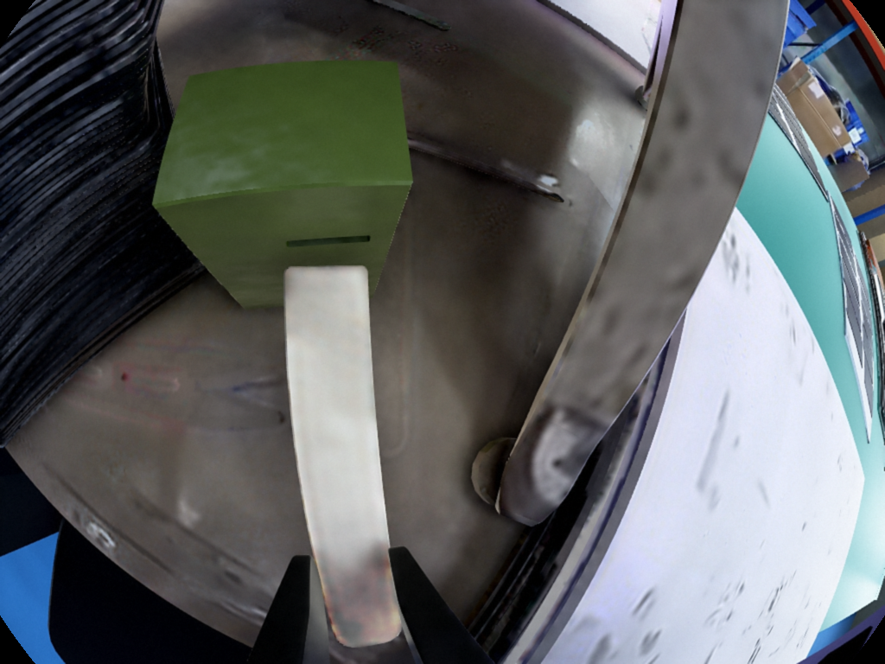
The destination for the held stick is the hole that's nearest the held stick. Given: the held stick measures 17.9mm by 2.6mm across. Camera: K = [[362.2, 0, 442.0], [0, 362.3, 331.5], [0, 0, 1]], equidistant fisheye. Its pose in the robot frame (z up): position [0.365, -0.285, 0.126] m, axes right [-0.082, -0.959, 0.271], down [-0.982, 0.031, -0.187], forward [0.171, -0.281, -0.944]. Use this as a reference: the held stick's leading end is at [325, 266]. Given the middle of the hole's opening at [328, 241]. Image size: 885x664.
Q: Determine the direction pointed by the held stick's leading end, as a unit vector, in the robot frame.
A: [0.99, 0.02, 0.14]
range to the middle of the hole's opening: 8.1 cm
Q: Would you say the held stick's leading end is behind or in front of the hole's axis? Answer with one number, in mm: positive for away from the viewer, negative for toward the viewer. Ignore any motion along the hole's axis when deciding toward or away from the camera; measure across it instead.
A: -0.2
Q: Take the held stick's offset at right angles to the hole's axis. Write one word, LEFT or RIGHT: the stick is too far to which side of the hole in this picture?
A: LEFT
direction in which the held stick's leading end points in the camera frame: [-0.06, -1.00, 0.04]
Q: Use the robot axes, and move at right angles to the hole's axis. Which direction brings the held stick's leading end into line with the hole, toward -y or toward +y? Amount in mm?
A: -y, 0.8 mm
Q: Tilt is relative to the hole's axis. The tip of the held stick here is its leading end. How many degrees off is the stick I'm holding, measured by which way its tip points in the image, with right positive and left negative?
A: 2°
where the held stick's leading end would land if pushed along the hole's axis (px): [324, 241]
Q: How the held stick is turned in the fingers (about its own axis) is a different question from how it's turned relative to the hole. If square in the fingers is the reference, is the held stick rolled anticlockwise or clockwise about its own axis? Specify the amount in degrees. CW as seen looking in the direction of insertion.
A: clockwise, 8°
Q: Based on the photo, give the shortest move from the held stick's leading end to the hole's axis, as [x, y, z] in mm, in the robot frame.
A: [0.1, -0.8, -0.2]
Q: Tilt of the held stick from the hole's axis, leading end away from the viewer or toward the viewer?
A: toward
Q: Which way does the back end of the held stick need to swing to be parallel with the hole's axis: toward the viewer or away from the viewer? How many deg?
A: toward, 8°
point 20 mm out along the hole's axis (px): [334, 331]
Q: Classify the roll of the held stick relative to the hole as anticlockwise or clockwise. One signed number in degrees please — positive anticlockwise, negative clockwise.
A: -5
